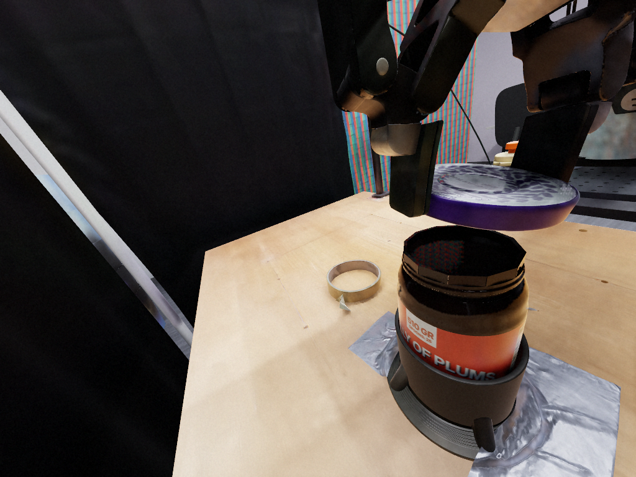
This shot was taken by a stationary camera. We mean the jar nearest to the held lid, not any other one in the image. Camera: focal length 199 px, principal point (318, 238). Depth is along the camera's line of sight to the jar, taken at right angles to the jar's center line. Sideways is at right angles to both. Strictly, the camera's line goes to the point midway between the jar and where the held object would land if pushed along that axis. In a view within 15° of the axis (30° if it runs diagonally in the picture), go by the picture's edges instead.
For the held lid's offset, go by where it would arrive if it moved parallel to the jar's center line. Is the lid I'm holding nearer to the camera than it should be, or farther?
It's nearer than it should be.
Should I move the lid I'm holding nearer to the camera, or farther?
I should move it farther.
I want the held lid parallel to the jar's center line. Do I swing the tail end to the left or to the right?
Left
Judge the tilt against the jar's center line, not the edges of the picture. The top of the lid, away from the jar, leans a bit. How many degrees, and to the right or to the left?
12° to the right
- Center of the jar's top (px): (455, 245)
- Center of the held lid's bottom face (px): (469, 199)
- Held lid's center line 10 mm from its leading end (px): (476, 179)
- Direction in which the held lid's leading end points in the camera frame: [0.06, 0.84, 0.53]
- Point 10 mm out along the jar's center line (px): (456, 231)
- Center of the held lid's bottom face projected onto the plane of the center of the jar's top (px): (464, 251)
